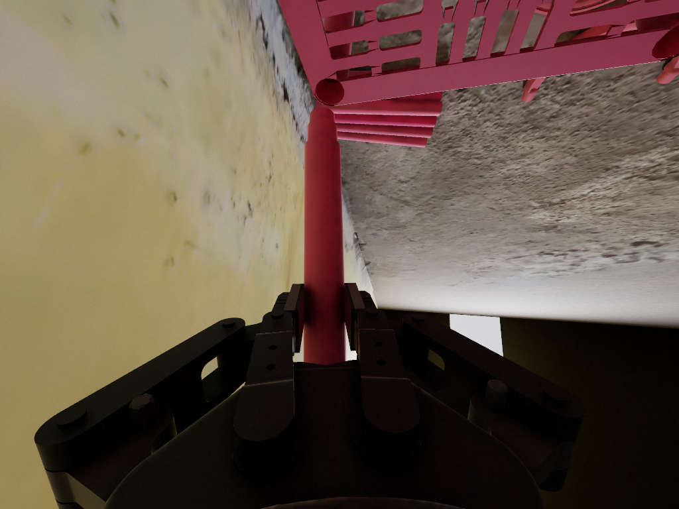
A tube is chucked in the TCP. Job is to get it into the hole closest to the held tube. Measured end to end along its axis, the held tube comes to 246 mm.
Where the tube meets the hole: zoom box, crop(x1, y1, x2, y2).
crop(240, 40, 410, 210)
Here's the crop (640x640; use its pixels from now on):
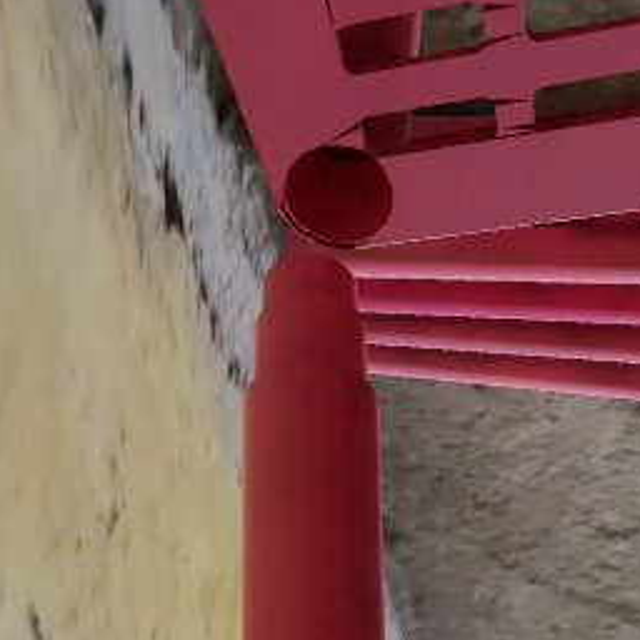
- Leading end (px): (309, 290)
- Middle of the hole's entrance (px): (339, 195)
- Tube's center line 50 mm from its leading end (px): (312, 533)
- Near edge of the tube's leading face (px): (314, 254)
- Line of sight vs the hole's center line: 41 deg
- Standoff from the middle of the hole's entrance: 2.34 cm
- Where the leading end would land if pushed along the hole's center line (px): (322, 195)
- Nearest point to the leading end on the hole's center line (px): (327, 290)

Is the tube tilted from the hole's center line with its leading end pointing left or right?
Left

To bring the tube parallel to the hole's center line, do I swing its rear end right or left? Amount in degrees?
Left, 7 deg

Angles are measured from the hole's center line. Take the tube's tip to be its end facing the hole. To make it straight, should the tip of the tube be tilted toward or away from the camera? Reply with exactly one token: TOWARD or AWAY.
AWAY

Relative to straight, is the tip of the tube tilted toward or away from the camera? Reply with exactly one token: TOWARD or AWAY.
TOWARD

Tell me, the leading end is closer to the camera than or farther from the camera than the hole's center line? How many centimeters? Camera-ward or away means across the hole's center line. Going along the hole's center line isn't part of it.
Farther, 0.06 cm

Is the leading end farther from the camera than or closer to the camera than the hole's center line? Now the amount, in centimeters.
Farther, 0.06 cm
